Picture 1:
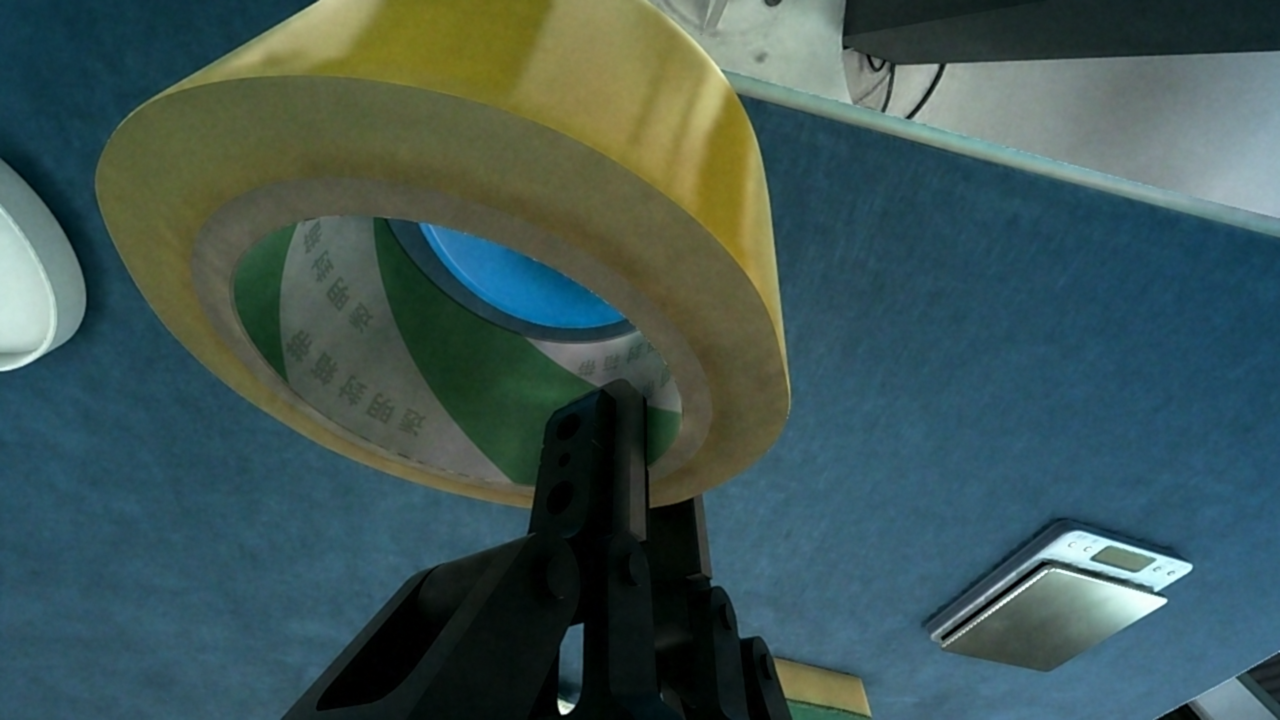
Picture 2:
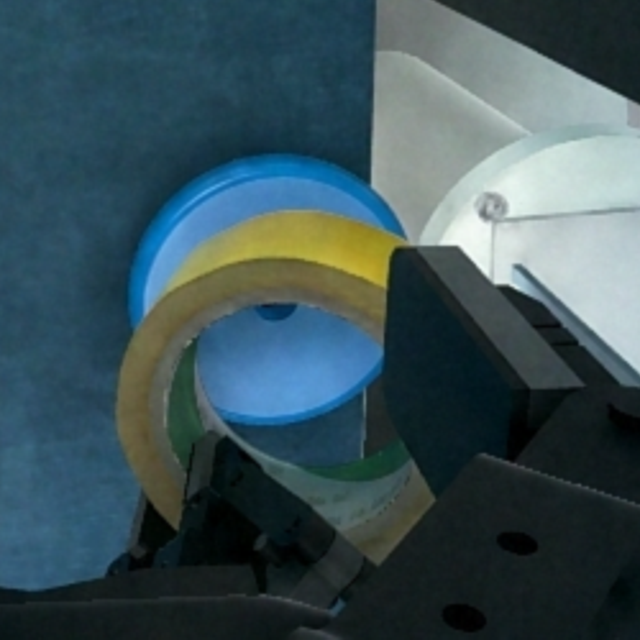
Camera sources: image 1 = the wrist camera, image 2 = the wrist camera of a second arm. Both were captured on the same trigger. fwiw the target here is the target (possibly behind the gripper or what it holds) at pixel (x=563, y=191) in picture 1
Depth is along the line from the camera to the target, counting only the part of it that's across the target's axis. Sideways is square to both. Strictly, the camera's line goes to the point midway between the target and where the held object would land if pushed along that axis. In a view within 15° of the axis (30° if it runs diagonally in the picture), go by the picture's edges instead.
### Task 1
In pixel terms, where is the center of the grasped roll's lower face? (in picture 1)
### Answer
(539, 237)
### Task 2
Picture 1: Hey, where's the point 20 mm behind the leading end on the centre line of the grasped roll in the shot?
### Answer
(515, 296)
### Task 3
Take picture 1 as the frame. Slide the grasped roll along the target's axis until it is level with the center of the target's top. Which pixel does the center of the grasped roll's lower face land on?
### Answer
(564, 192)
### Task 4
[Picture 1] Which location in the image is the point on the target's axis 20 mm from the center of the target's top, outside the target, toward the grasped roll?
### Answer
(555, 205)
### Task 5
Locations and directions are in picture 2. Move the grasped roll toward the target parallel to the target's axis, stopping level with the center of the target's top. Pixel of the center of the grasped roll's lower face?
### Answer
(275, 300)
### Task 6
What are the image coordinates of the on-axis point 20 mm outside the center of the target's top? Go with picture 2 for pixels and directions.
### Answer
(288, 322)
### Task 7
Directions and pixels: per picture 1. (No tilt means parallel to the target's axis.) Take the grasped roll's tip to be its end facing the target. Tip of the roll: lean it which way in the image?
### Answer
Left
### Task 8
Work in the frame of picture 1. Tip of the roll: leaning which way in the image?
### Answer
Right
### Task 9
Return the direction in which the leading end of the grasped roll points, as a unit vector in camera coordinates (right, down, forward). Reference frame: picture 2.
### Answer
[0.33, -0.21, 0.92]
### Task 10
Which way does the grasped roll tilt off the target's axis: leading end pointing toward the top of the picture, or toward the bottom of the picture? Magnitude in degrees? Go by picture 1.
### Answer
20 deg up
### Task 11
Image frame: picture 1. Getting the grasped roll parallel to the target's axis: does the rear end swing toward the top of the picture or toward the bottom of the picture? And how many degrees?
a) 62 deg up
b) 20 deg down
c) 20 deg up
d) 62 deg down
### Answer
c
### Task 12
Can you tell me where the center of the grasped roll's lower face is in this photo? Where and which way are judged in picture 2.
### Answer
(308, 362)
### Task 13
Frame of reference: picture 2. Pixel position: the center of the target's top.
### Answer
(275, 299)
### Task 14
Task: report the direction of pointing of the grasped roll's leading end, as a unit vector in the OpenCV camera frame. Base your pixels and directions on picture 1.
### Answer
[0.12, -0.78, 0.61]
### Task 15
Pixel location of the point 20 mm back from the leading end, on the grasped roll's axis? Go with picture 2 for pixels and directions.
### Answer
(299, 387)
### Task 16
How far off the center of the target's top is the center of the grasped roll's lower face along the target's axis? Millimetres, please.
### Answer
51 mm
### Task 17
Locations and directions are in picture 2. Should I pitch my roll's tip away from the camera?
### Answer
No.
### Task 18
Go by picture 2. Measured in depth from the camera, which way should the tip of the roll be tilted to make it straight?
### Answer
Toward the camera
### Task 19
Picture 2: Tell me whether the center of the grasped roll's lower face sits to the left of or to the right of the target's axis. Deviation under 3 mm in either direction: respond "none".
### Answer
none
